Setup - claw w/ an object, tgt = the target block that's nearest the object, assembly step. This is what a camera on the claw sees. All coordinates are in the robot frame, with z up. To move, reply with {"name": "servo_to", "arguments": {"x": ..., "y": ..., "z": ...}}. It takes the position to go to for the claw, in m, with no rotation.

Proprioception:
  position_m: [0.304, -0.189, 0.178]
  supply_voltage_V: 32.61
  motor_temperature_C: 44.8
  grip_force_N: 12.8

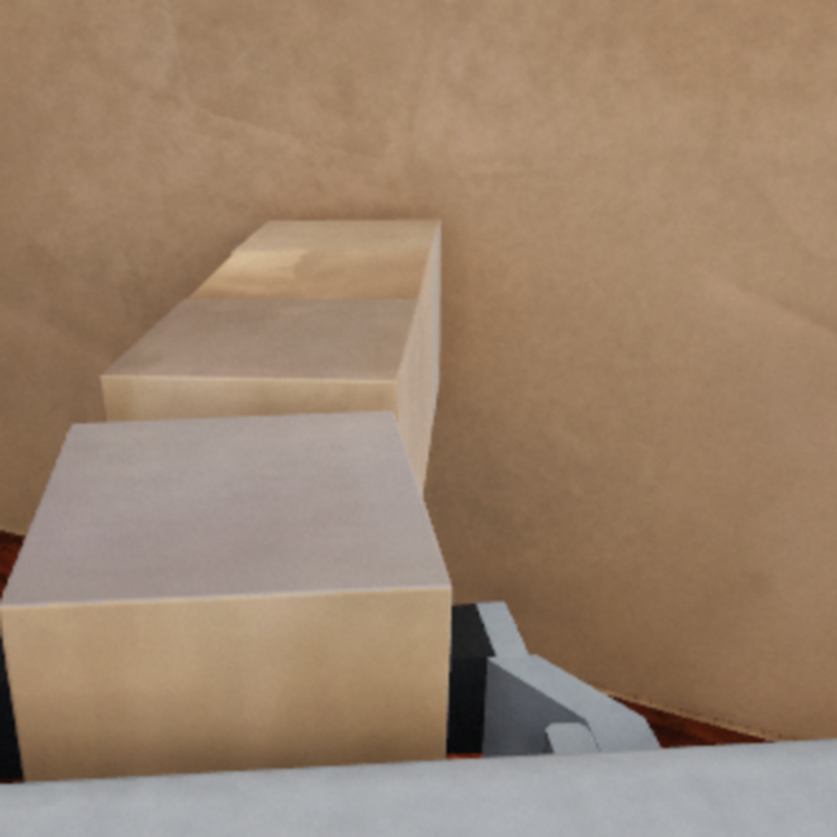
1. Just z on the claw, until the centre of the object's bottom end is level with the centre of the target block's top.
{"name": "servo_to", "arguments": {"x": 0.304, "y": -0.189, "z": 0.169}}
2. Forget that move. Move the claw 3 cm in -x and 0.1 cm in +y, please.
{"name": "servo_to", "arguments": {"x": 0.274, "y": -0.188, "z": 0.178}}
